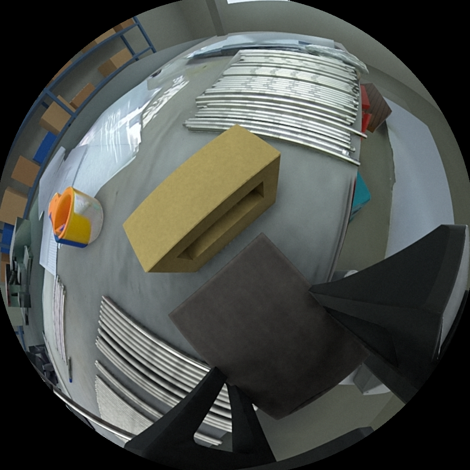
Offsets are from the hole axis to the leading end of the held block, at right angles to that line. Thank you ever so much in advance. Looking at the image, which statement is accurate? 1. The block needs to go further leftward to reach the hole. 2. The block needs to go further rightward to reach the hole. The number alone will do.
2
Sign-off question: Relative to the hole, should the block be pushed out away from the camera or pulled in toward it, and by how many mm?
Out away from the camera, 7.1 mm
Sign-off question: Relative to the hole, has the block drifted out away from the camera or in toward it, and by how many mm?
In toward the camera, 7.1 mm
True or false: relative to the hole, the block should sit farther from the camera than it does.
True
